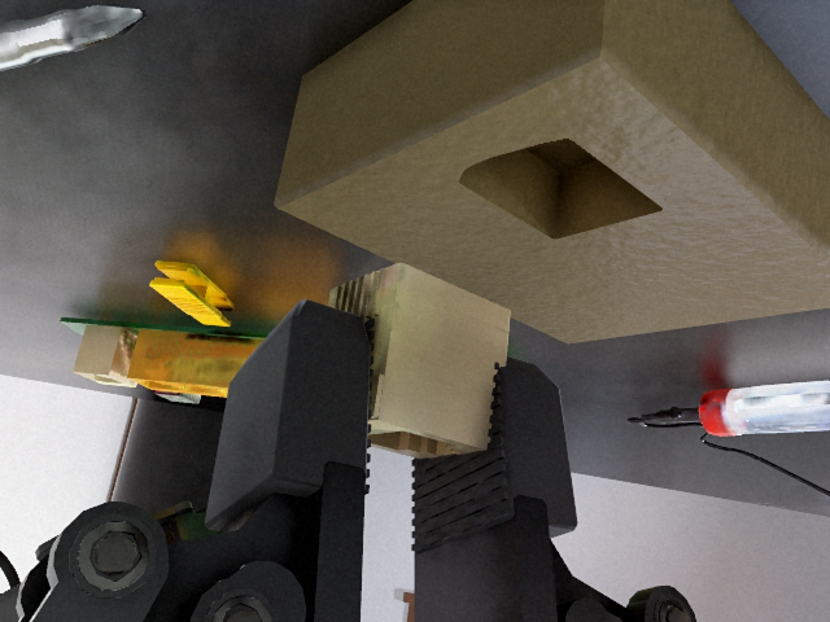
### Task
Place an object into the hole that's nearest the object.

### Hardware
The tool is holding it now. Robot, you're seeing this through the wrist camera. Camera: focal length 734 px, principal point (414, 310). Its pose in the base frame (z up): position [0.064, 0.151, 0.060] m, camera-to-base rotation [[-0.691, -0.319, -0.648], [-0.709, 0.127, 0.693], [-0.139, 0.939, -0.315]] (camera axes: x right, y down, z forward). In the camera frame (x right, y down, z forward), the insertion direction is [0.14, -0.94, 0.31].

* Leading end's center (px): (418, 299)
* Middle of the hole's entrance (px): (556, 192)
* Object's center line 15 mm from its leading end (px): (400, 433)
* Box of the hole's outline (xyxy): [457, 141, 662, 236]
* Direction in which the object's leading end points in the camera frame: [0.12, -0.93, 0.34]
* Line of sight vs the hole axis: 61 degrees
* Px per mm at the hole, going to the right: 9.2
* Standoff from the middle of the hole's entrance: 13 mm
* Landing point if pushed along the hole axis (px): (433, 196)
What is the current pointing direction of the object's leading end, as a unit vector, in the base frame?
[-0.01, 0.03, -1.00]
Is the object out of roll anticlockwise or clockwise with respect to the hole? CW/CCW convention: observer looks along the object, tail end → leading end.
Anticlockwise
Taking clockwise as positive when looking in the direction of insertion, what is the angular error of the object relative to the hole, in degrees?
-3°
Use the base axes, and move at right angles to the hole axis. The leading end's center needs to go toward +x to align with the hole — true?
No
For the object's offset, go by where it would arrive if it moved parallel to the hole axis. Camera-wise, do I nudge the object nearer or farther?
nearer
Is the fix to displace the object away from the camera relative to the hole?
No
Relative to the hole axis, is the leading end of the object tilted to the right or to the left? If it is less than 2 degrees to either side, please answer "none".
none
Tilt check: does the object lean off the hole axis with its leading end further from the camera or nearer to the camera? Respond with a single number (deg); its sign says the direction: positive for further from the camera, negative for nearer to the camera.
1
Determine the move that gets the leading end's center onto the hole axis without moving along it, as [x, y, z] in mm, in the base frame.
[-6.2, -12.8, 0.0]
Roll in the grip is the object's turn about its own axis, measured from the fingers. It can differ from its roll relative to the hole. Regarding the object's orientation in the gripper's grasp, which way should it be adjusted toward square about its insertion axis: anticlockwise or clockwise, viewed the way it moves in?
Anticlockwise
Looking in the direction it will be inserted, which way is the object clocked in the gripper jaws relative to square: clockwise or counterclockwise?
Clockwise
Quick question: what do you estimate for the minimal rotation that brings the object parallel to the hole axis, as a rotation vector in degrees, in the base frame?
[-2, 0, 0]
